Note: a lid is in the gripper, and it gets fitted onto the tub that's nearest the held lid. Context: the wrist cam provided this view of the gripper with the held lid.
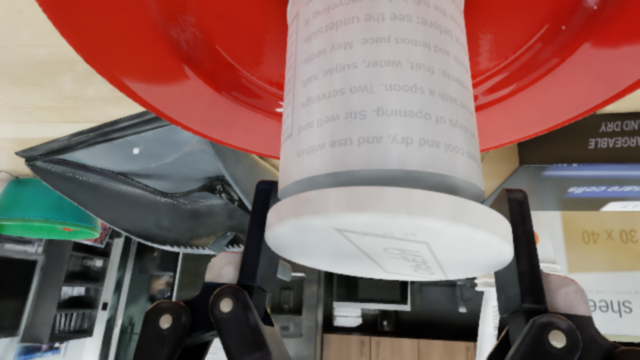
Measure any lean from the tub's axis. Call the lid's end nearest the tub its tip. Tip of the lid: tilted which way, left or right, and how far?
3° to the right

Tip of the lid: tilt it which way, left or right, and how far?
3° to the left

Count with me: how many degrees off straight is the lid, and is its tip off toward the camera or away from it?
7 degrees, away from the camera.

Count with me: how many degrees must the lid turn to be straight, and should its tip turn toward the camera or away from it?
7 degrees, toward the camera.

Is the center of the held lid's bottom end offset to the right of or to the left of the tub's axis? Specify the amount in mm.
1.7 mm right

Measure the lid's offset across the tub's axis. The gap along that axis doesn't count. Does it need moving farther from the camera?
Yes.

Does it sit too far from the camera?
No.
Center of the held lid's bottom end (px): (382, 232)
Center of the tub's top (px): (376, 202)
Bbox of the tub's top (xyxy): [277, 169, 484, 222]
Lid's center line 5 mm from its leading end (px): (381, 246)
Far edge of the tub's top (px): (377, 222)
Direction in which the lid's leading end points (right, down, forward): [0.11, -0.90, 0.41]
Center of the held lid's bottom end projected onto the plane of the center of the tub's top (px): (381, 198)
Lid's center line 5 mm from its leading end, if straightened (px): (382, 246)
